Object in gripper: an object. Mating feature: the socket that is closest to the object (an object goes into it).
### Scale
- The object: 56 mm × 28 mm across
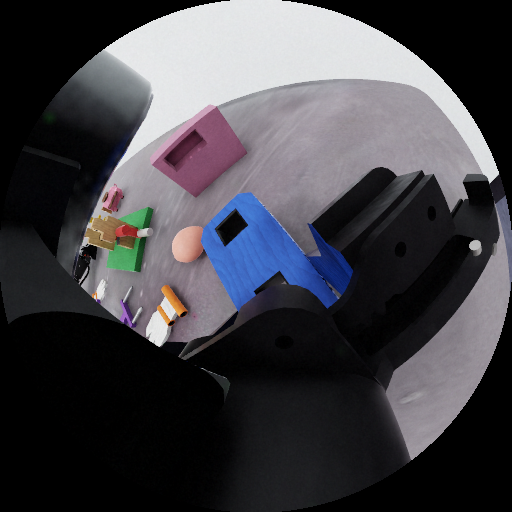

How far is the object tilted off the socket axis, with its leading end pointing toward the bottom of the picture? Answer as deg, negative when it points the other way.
0
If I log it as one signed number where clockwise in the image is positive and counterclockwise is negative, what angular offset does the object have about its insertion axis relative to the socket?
-5°
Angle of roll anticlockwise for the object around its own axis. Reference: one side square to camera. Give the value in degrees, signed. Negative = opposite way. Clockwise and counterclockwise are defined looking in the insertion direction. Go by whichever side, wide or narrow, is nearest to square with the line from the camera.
+15
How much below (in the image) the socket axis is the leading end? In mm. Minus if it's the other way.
+9
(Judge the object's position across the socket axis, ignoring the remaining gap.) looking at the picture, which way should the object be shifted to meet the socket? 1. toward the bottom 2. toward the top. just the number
2
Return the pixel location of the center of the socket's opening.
(185, 150)
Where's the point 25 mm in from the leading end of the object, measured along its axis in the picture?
(243, 237)
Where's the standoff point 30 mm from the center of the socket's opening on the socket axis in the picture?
(191, 158)
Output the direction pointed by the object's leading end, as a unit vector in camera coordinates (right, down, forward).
[-0.52, -0.75, 0.40]
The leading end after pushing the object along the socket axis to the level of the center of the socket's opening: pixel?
(186, 156)
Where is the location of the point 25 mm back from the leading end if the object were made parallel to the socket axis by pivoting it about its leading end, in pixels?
(244, 237)
